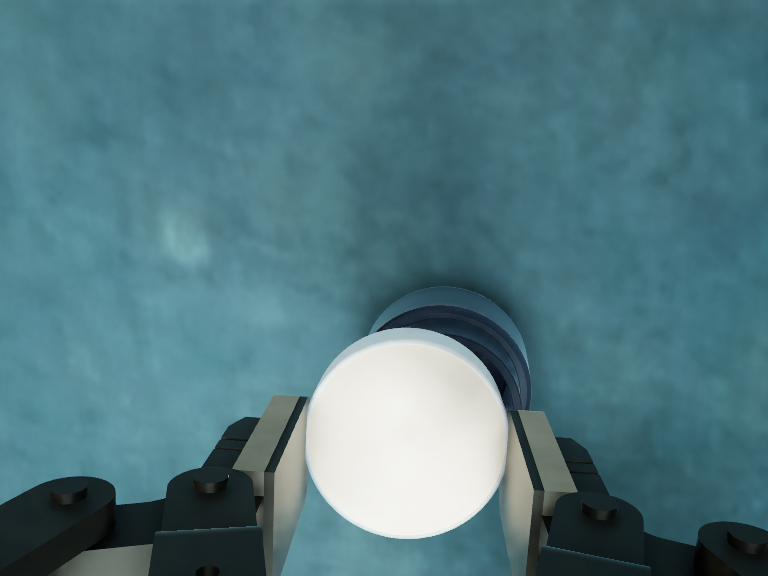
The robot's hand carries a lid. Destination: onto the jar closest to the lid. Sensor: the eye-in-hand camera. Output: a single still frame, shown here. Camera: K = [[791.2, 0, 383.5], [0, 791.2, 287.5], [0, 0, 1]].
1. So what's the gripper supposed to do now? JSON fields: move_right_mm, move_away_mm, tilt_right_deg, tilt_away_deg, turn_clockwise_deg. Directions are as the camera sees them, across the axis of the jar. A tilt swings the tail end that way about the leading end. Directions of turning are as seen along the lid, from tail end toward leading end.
{"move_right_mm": 6.3, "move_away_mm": 1.0, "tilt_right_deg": -3, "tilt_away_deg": 8, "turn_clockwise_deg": 0}
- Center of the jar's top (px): [439, 411]
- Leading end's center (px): [407, 422]
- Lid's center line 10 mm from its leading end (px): [406, 438]
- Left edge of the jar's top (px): [357, 397]
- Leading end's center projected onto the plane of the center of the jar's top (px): [411, 402]
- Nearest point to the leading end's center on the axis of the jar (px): [436, 432]
